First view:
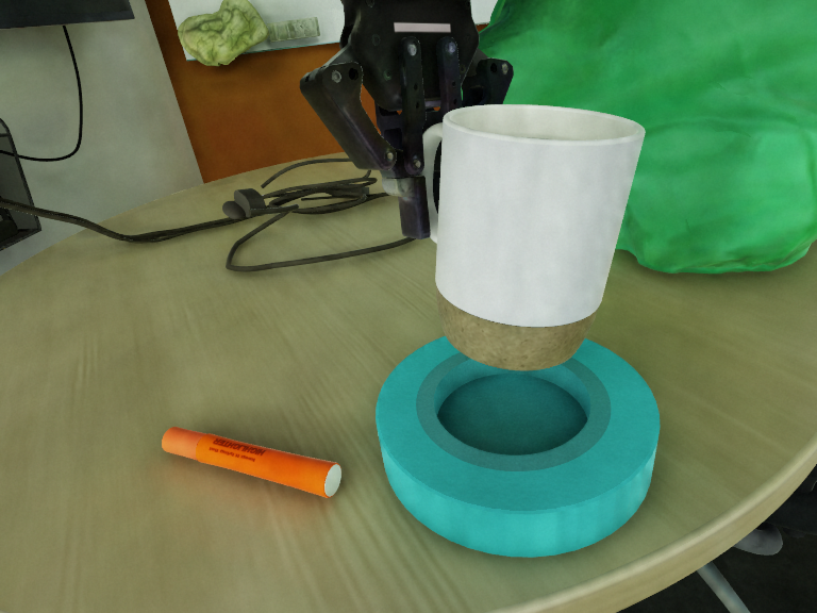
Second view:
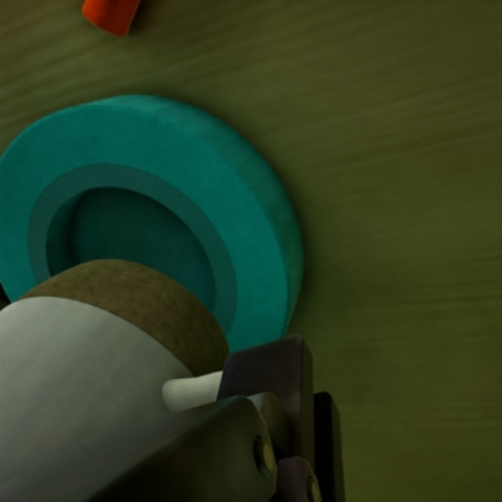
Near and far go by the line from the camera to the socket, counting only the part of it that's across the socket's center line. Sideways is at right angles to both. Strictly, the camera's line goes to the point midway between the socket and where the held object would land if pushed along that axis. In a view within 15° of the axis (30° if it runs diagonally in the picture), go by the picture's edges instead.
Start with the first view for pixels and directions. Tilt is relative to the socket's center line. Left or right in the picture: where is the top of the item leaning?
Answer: Right
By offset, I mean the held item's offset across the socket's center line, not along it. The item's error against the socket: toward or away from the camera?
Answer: Away
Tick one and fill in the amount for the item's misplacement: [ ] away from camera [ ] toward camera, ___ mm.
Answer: Away from camera, 23 mm
